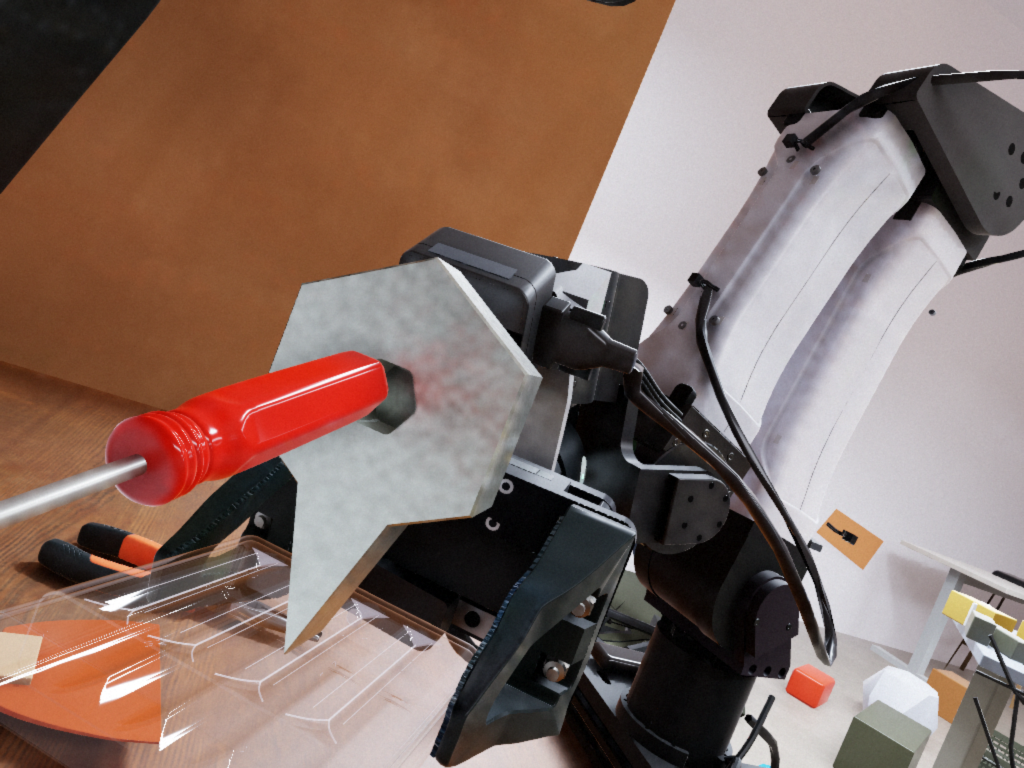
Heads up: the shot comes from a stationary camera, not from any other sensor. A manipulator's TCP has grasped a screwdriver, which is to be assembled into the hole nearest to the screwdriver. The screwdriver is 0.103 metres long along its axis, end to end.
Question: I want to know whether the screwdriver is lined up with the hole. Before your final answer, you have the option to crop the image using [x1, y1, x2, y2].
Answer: [170, 240, 480, 550]
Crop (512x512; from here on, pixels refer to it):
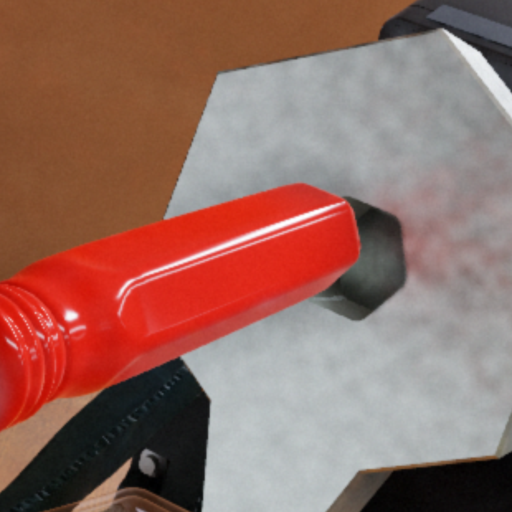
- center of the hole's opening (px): (351,258)
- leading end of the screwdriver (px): (321,232)
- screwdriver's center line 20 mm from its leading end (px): (219,270)
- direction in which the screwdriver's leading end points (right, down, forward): [0.28, -0.18, 0.94]
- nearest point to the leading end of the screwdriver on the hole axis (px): (314,257)
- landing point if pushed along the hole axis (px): (358,235)
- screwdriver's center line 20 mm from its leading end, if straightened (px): (230,224)
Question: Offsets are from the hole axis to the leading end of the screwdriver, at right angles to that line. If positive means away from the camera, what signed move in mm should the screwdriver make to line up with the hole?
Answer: +0.7 mm
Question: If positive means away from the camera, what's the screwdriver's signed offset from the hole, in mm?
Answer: -0.7 mm
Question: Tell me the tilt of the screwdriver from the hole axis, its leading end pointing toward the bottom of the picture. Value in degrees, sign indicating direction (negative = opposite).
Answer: -12
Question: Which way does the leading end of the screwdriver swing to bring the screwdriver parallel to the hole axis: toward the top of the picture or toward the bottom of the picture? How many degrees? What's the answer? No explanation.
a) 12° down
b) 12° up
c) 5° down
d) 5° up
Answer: a
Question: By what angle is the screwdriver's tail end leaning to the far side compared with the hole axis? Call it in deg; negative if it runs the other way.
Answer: 3
